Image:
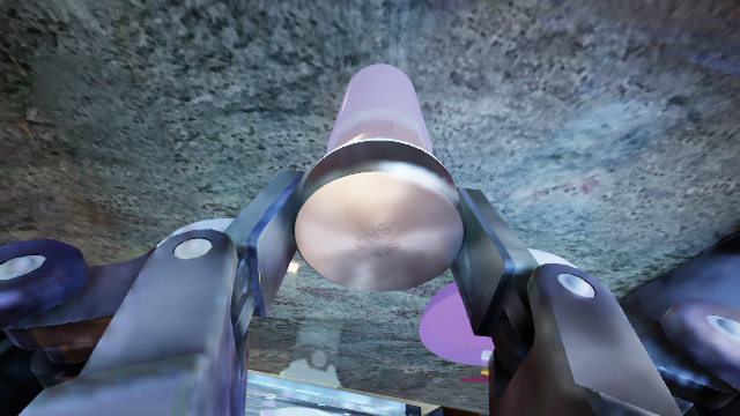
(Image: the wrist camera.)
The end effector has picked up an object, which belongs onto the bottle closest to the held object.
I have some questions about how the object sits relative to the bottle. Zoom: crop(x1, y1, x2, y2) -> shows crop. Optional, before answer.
crop(250, 60, 540, 350)
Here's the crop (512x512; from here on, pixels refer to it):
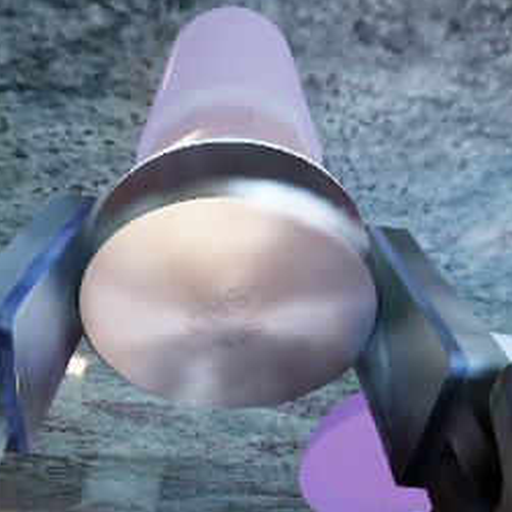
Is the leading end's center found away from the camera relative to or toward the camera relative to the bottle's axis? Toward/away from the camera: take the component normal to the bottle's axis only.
toward
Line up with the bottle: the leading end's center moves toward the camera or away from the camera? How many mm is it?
4.6 mm away
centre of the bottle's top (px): (228, 214)
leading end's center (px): (227, 262)
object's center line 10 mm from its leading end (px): (226, 304)
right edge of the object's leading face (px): (362, 264)
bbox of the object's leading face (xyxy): [93, 136, 364, 350]
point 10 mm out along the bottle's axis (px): (227, 243)
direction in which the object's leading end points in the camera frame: [0.03, -0.63, 0.78]
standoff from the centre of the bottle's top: 21.4 mm
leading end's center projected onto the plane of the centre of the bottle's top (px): (228, 195)
